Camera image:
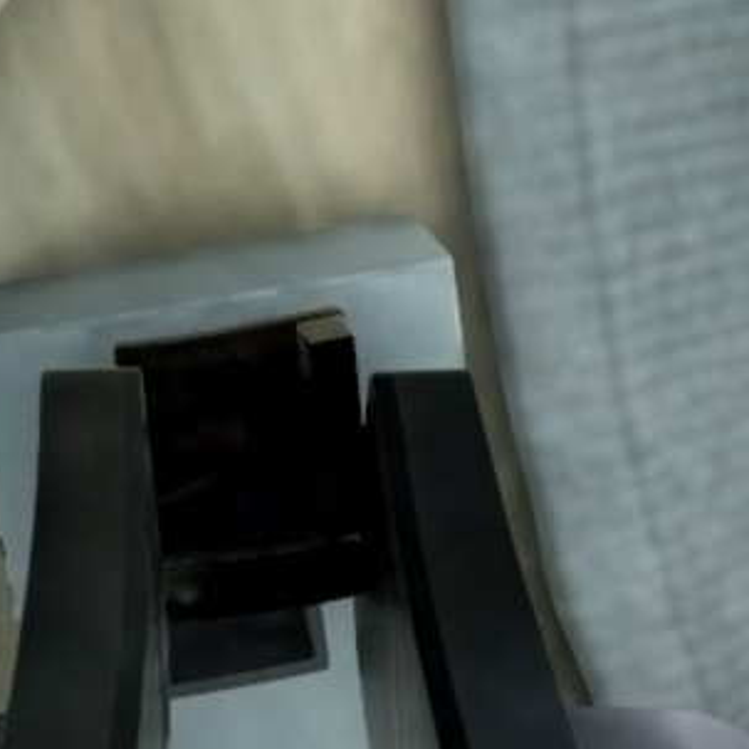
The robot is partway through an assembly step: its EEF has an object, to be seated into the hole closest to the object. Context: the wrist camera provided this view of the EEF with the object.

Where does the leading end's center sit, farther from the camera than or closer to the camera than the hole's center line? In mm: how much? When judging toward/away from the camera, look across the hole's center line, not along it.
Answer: 14.9 mm closer
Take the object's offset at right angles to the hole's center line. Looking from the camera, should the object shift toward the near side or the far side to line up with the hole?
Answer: Far side
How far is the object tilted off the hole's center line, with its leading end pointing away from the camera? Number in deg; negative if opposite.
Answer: 0.2
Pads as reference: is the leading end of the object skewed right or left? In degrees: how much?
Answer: 3.9 degrees left
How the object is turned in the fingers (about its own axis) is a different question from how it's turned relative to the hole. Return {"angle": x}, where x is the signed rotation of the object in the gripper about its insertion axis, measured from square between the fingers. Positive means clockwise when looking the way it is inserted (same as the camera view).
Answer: {"angle": -6.2}
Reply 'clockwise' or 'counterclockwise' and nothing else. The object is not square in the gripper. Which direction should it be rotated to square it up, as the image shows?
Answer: clockwise
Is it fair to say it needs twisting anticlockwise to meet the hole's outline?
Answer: Yes
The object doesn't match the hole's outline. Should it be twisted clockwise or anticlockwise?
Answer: anticlockwise
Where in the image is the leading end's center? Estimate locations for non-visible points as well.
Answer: (239, 452)
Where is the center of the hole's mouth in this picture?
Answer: (190, 564)
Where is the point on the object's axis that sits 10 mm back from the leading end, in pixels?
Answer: (253, 508)
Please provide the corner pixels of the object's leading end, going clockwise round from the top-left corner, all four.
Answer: (103, 336), (340, 303), (367, 561), (142, 597)
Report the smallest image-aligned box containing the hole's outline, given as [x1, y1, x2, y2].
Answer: [60, 427, 316, 697]
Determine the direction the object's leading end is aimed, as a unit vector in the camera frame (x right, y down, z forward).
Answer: [-0.10, -0.23, 0.97]
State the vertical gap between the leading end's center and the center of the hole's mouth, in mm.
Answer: 12.7
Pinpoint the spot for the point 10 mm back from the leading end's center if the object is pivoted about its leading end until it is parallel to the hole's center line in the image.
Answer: (251, 509)
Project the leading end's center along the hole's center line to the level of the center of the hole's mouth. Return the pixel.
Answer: (227, 393)
